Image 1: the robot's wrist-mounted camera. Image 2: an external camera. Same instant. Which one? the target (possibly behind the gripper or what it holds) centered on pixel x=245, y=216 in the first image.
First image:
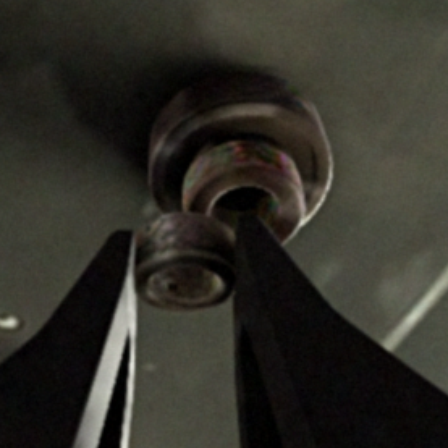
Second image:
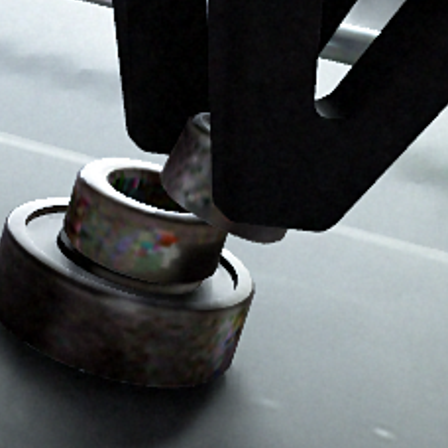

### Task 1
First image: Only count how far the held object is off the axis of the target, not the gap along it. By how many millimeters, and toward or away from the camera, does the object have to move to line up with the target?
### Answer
2 mm toward the camera.
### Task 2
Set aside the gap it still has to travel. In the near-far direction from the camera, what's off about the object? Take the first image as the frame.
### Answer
It's too far from the camera.
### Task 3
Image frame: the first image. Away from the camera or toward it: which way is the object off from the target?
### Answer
away
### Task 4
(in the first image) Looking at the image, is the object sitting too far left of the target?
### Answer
Yes
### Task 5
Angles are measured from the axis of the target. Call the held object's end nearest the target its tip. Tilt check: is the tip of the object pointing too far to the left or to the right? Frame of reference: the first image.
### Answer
right
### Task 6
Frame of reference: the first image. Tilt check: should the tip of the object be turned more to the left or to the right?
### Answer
left
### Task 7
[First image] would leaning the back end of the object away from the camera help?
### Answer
no
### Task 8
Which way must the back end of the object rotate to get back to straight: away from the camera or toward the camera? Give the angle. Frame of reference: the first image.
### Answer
Toward the camera, 11°
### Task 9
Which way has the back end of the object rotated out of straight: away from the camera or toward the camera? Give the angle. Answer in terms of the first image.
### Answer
Away from the camera, 11°
